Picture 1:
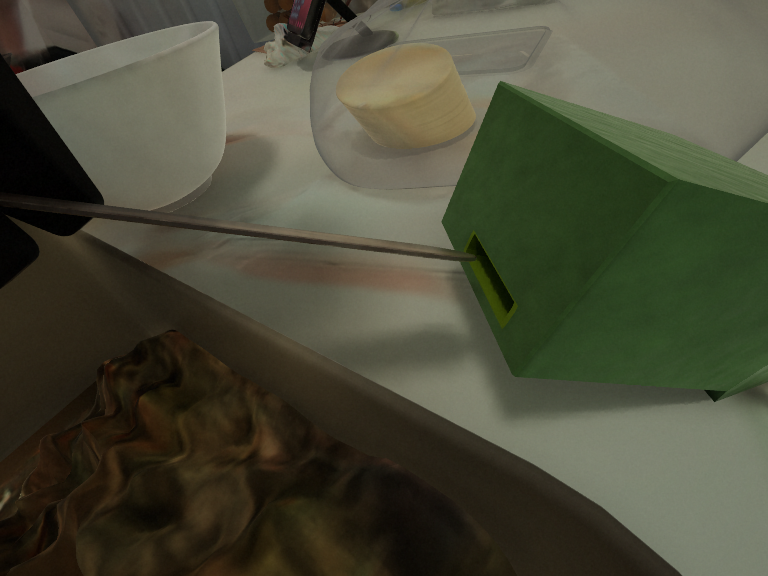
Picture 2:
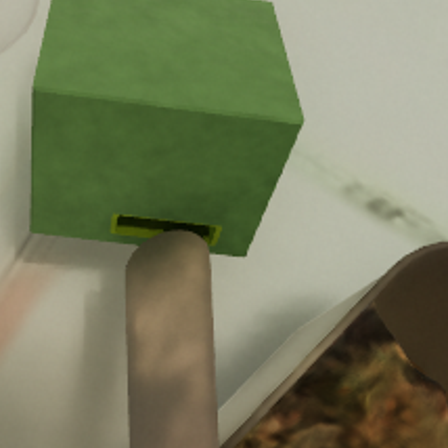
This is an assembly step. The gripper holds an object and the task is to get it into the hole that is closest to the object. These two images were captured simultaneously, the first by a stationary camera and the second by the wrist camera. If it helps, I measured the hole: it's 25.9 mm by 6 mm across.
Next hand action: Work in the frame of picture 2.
Turn the object 28 degrees clockwise, as seen from its back end. Move the object 3.7 mm away from the camera. Then push it straight in.

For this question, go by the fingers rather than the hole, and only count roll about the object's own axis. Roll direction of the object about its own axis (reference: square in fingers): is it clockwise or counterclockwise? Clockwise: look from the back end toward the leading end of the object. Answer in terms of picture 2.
Counterclockwise

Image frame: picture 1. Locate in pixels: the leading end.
[470, 256]

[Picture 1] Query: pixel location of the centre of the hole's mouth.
[486, 274]

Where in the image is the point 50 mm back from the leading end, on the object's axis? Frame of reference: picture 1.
[229, 226]

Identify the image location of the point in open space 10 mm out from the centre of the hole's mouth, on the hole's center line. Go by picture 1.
[446, 268]

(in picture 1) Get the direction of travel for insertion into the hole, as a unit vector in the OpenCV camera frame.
[0.96, 0.12, 0.25]

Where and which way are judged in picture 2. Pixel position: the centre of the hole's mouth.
[165, 229]

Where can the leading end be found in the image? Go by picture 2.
[165, 233]

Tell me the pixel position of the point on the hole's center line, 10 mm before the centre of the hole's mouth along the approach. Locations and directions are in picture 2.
[165, 257]

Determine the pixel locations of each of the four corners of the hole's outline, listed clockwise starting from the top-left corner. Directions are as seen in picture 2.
[117, 215], [217, 226], [211, 244], [114, 233]

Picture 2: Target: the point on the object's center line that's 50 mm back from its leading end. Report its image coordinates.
[171, 407]

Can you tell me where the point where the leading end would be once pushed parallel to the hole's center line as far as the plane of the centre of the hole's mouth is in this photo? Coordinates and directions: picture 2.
[165, 218]

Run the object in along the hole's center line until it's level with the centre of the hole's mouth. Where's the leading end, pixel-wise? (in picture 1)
[492, 259]

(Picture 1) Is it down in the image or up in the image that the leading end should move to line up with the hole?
Down

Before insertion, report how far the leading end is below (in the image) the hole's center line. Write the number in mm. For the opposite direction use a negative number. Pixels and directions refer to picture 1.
-3.5

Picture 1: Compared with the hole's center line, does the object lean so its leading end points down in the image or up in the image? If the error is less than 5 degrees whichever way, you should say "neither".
neither

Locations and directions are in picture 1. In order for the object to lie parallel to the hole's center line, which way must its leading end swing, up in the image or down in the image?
Down
